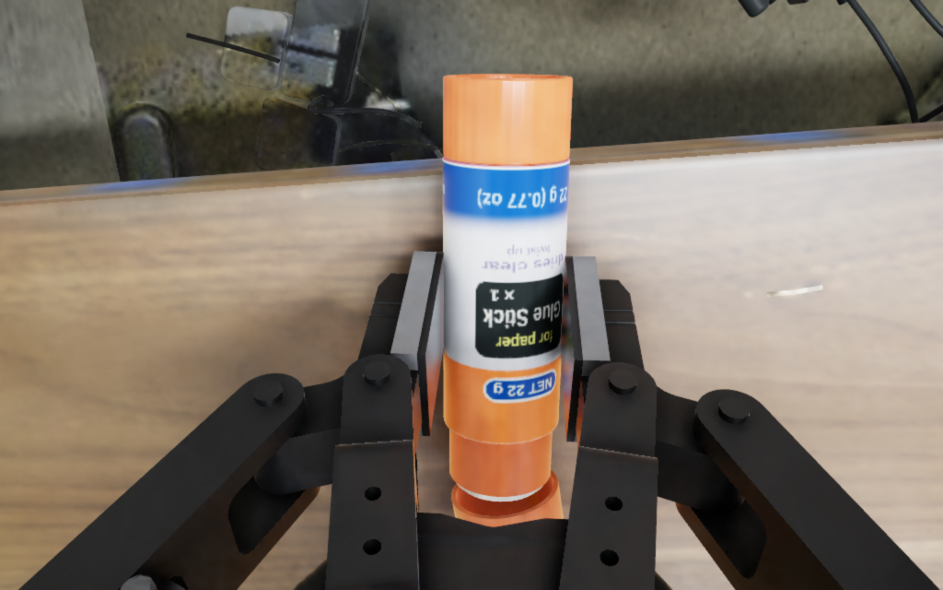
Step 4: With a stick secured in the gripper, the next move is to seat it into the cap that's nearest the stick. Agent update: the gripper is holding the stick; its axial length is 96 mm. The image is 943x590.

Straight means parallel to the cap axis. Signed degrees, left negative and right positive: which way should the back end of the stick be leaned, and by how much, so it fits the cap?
-9°
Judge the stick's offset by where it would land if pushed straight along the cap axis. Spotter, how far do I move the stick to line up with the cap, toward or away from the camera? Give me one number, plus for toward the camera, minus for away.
-3.8 mm
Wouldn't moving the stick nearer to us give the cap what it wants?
No
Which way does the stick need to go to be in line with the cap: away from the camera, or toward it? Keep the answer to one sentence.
It needs to go away from the camera.
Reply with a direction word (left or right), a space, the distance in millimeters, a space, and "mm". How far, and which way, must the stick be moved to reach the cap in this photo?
right 0.8 mm
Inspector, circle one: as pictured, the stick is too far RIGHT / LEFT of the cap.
Left
